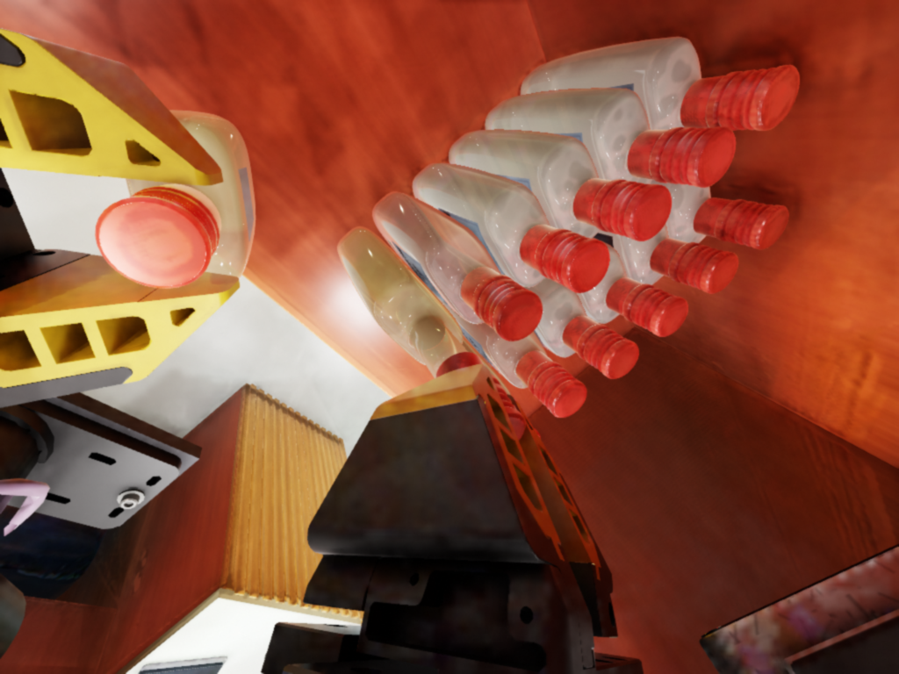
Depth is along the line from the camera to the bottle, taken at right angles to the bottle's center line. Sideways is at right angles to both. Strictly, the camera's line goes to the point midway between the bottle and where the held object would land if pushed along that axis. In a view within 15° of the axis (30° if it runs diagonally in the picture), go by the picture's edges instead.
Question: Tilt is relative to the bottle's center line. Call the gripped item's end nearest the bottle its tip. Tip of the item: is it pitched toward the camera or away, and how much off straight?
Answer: Toward, 5°
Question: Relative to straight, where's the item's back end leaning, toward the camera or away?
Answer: It's leaning away from the camera.
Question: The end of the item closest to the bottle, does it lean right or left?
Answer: It leans right.
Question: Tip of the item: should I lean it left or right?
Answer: Left.
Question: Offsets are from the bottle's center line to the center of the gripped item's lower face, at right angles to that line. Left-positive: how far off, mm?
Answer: -1 mm
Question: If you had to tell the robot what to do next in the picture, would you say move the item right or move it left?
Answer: I'd say move it left.
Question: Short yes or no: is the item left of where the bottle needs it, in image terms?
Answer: No
